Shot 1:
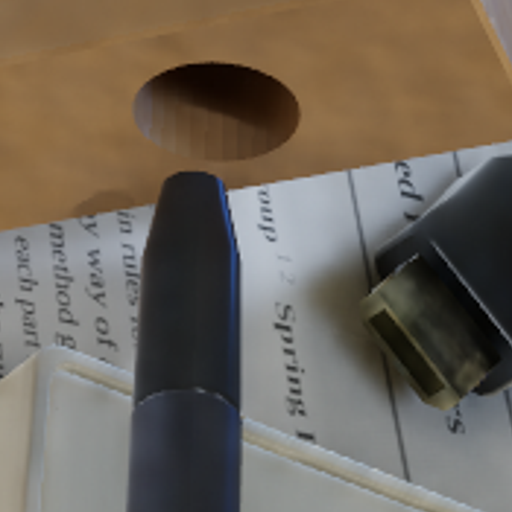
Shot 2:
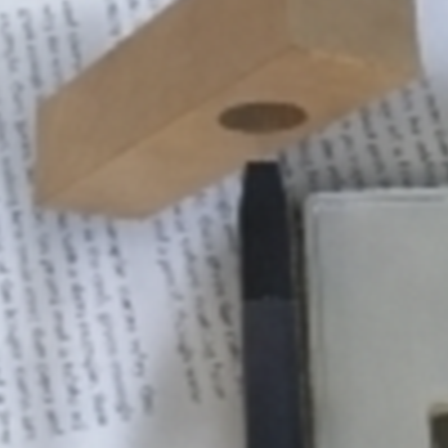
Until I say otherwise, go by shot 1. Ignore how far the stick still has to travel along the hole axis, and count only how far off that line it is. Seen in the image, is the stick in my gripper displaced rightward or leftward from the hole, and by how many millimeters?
Leftward, 1.5 mm
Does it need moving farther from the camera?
No.
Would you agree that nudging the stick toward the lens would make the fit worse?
No
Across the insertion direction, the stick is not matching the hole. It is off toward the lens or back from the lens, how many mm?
Back from the lens, 1.4 mm.
